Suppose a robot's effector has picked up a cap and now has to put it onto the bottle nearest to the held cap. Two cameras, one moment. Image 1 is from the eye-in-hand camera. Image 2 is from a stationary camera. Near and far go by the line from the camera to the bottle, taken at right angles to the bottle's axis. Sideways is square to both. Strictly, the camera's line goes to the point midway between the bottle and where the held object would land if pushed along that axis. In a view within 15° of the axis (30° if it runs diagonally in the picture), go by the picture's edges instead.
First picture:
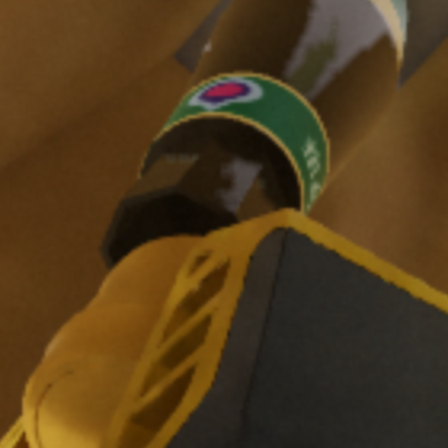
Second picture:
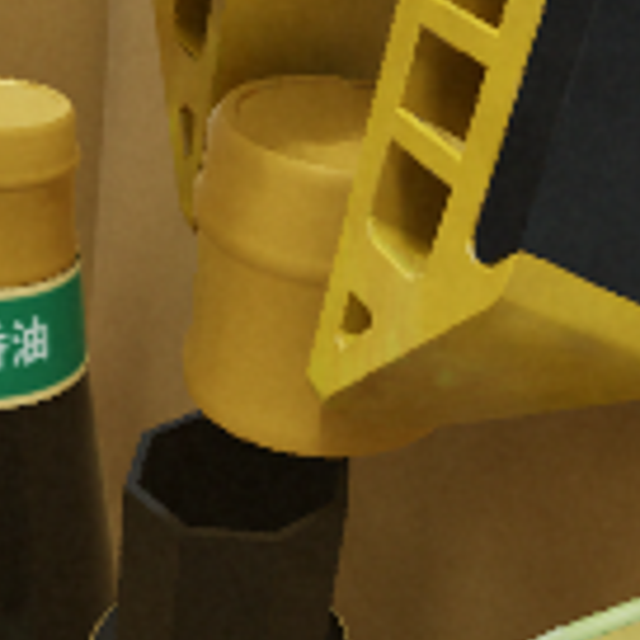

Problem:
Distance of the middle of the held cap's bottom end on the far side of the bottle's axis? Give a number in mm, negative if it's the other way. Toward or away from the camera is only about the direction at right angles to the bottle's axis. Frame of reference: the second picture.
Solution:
4.5
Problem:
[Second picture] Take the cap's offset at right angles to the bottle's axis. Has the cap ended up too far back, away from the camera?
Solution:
Yes
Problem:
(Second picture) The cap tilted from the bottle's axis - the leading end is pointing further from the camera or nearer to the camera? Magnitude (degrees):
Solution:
1° further
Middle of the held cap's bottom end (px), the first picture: (198, 328)
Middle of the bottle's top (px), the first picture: (176, 260)
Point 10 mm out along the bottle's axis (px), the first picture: (158, 286)
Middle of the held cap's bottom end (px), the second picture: (322, 373)
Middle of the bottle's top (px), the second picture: (244, 466)
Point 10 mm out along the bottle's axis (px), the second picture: (250, 400)
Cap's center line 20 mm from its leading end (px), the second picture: (342, 231)
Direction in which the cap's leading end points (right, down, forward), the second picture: [-0.19, 0.88, 0.43]
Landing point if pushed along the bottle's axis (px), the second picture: (312, 450)
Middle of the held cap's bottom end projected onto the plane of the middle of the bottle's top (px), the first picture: (216, 296)
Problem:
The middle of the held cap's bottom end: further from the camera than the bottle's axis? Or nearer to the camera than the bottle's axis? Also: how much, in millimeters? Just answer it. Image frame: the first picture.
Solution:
1.9 mm further
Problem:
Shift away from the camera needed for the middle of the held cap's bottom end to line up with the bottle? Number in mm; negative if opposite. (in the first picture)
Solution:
-1.9
